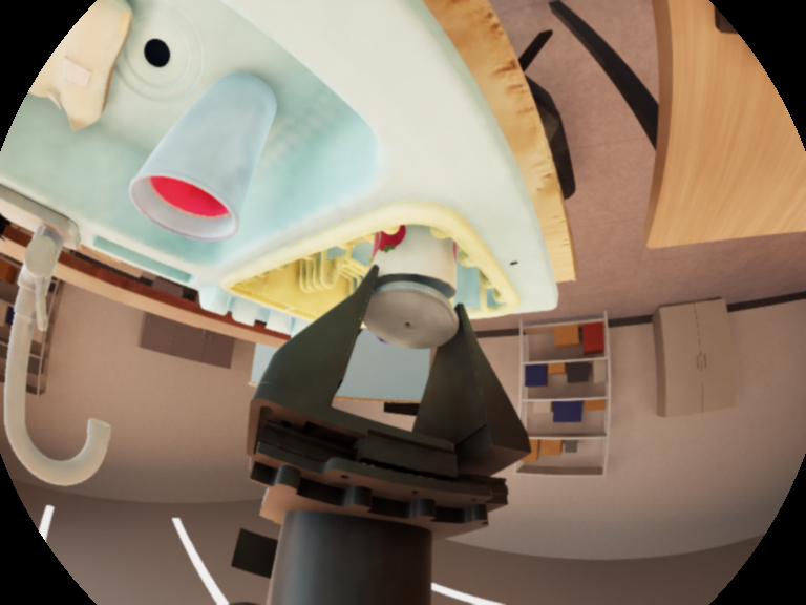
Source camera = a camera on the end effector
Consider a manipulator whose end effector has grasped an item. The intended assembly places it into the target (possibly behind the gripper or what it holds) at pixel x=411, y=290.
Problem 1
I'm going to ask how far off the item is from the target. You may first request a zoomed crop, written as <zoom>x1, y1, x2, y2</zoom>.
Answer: <zoom>340, 200, 530, 390</zoom>
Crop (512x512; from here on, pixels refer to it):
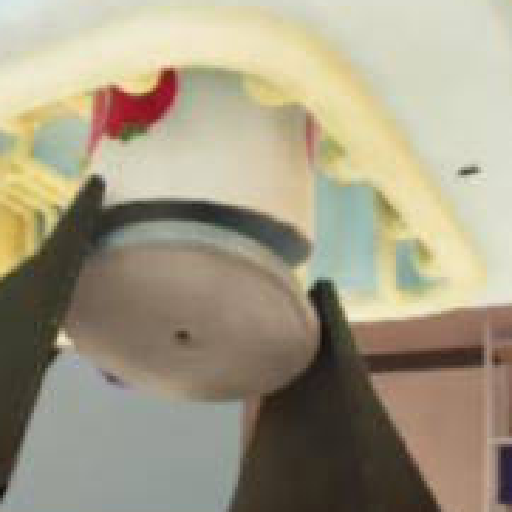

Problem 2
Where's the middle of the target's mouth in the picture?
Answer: x=193, y=243

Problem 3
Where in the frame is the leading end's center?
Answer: x=190, y=300

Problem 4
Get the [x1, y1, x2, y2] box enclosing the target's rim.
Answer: [81, 199, 305, 278]

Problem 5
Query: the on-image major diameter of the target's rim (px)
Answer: 225 px

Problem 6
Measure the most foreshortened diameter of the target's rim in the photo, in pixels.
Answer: 77 px

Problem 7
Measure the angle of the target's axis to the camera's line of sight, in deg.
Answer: 70°

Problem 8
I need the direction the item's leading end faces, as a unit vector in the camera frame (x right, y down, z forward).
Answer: [0.17, -0.76, 0.62]

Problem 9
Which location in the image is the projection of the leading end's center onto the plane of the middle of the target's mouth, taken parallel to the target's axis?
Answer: x=195, y=234

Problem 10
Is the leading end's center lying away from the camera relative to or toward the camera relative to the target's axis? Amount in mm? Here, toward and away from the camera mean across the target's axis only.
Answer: Toward, 4.9 mm

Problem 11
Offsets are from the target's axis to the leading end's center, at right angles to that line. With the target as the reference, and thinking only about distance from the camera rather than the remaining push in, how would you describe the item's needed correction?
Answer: Further from the camera

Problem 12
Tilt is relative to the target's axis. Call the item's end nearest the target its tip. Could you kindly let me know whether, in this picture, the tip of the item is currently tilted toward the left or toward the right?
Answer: The tip is tilted toward the right.

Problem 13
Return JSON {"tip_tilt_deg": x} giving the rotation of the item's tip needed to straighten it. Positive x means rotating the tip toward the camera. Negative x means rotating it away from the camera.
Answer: {"tip_tilt_deg": 22}

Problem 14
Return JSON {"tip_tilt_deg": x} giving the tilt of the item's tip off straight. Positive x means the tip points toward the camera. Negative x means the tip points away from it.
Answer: {"tip_tilt_deg": -22}

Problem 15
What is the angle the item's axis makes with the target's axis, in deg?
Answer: 22°
